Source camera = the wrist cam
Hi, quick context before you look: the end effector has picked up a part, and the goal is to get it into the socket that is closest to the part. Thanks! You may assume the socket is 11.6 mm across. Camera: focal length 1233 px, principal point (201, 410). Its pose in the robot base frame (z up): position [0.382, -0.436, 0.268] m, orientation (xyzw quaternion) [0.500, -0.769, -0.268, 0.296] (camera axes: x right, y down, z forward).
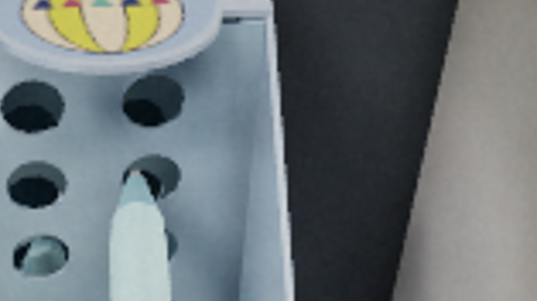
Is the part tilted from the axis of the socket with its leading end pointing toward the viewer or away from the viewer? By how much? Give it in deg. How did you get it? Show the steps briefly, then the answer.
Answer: If it were straight, the part would be seen about 36° from end-on
It's seen about 39° from end-on
Its back end leans 39 - 36 = 3° away from the viewer, so its leading end points toward the viewer
So: toward, 3 deg

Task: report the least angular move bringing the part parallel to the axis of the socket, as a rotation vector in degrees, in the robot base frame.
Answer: [8, 1, 0]

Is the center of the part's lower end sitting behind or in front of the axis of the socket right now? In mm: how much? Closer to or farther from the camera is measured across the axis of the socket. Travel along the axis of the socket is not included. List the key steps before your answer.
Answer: Leading end at (135, 174), socket at (151, 180)
Gap along the axis ≈ 2.8 mm
Pushed straight in, it lands at (133, 166)
Its miss has a component of 18.3 px toward the viewer
Scale that way ≈ 4.29 px/mm
Offset = 18.3 / 4.29 = 4.3 mm
So: in front, 4.3 mm

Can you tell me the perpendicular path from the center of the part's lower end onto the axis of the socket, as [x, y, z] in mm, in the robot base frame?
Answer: [-4.6, -2.1, 0.0]

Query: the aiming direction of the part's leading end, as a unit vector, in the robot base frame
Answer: [0.01, -0.13, -0.99]

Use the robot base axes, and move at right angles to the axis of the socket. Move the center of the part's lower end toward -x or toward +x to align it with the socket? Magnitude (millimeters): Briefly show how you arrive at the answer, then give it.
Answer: Move to the right ≈ 2.8 mm, along [-0.15, -0.99, 0.00]
Move away from the viewer ≈ 4.3 mm, along [-0.99, 0.15, 0.00]
x: 2.8 × -0.15 + 4.3 × -0.99 = -4.7 mm
So: -x, 4.7 mm

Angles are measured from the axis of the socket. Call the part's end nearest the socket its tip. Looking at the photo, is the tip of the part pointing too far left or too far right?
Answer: It's pointing too far right.

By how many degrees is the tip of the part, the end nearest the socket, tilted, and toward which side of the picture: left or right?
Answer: 8° to the right
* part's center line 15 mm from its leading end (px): (137, 226)
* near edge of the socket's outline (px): (145, 155)
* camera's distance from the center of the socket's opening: 24.3 cm
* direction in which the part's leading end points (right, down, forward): [-0.07, -0.76, 0.65]
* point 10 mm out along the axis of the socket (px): (160, 210)
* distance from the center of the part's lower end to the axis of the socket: 5.1 mm
